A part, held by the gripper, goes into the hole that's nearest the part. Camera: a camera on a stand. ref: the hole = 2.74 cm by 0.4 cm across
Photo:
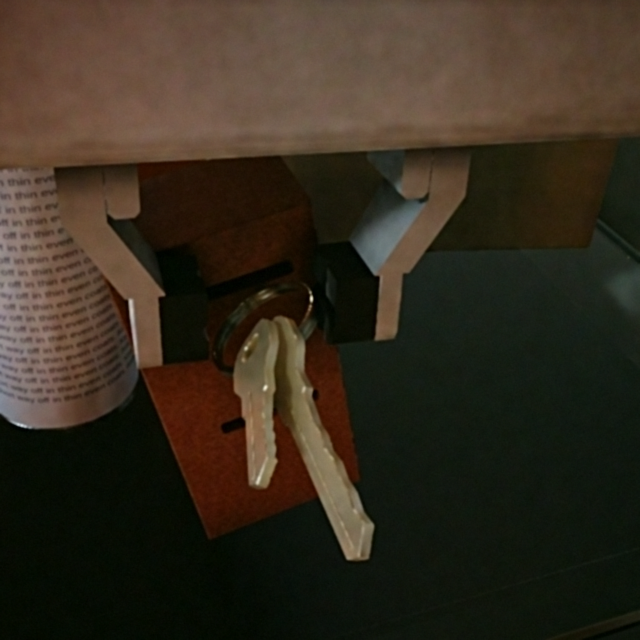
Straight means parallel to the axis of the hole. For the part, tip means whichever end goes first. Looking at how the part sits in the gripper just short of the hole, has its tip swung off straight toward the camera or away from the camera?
Its tip has swung 8.3° away from the camera.
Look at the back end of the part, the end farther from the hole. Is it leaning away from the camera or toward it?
Toward it
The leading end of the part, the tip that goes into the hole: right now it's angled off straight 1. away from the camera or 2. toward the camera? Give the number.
1
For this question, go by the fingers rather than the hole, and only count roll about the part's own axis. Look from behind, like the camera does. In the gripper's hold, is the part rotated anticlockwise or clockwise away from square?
It's rotated anticlockwise by 34.1 degrees.
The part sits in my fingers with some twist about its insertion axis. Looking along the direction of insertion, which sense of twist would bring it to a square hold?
Clockwise
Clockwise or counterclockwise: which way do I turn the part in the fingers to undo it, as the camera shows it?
clockwise
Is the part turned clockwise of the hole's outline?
No.
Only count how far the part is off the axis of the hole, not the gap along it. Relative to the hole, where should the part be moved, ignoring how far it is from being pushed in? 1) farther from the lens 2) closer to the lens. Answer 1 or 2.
2
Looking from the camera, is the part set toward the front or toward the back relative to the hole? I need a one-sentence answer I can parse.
It is set toward the back.
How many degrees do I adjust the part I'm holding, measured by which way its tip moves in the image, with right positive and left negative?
-4.7°
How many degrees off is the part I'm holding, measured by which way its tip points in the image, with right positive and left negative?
4.7°
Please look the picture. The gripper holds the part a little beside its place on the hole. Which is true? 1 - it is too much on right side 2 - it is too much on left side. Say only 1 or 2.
1
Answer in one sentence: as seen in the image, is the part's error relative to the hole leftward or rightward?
Its error is rightward.
